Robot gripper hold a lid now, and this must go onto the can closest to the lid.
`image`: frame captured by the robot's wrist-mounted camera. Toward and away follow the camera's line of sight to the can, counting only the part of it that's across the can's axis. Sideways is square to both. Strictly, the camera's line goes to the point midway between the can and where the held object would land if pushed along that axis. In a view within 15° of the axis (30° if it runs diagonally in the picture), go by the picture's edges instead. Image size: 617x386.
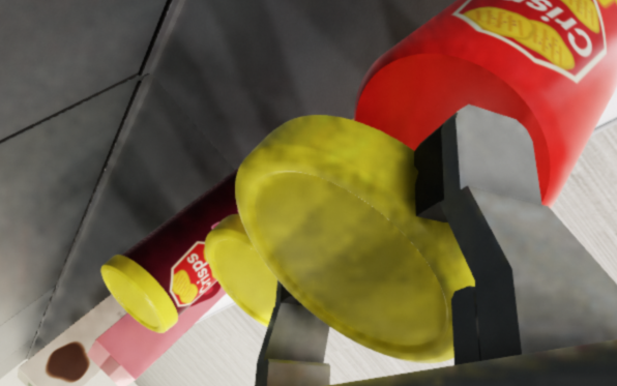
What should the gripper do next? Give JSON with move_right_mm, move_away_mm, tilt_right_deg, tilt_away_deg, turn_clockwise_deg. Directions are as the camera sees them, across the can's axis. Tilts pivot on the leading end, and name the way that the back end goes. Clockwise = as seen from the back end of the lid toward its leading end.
{"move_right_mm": 0.9, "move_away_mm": -7.3, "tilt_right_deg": -1, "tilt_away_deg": -5, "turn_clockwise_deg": 0}

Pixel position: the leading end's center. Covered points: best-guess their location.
(368, 234)

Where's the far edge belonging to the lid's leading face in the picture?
(328, 280)

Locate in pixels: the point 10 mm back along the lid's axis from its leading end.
(346, 260)

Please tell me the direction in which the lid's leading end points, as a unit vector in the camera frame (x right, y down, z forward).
[0.56, -0.61, 0.55]

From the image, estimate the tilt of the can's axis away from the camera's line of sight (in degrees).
40.5 degrees

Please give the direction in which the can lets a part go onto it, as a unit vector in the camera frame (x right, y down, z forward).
[0.55, -0.56, 0.62]

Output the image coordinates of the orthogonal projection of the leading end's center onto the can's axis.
(382, 224)

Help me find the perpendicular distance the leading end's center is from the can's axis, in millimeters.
7.4 mm
